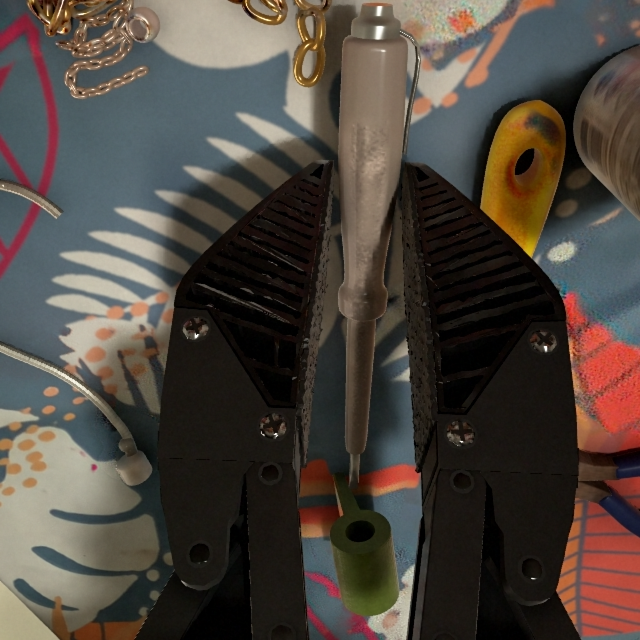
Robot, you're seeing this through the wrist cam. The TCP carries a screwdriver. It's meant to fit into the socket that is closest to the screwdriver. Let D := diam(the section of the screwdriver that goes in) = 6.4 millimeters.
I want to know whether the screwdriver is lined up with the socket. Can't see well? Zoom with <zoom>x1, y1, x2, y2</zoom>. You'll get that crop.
<zoom>240, 400, 450, 610</zoom>
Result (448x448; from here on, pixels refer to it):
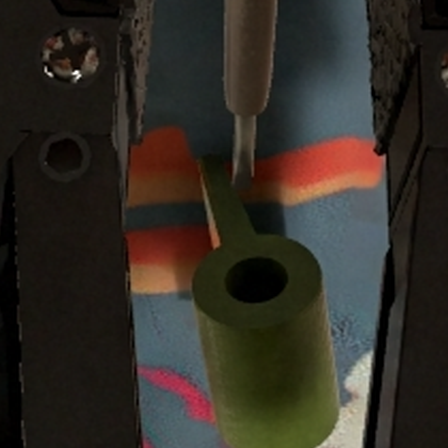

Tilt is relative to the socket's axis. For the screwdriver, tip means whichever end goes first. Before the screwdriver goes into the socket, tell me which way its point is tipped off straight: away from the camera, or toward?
Away

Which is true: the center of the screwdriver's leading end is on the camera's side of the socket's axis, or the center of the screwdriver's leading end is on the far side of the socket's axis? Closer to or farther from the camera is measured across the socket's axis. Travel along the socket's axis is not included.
Camera's side

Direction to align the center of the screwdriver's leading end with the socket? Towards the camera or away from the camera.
Away

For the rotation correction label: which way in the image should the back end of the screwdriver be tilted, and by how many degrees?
Left, 9°

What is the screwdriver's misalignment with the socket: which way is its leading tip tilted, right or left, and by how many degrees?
Left, 9 degrees

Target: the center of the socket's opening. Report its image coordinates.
x=256, y=279

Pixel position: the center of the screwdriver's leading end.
x=242, y=187

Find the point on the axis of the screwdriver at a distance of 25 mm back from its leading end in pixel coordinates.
x=249, y=44

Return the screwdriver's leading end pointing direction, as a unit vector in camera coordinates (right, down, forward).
[-0.01, 0.87, 0.49]

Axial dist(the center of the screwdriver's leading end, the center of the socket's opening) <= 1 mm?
No

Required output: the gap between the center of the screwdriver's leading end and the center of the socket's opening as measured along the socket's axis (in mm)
19 mm

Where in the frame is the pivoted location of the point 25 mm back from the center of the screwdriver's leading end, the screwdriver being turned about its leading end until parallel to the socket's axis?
x=218, y=41

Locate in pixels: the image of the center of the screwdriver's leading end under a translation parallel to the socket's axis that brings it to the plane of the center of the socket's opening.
x=258, y=288
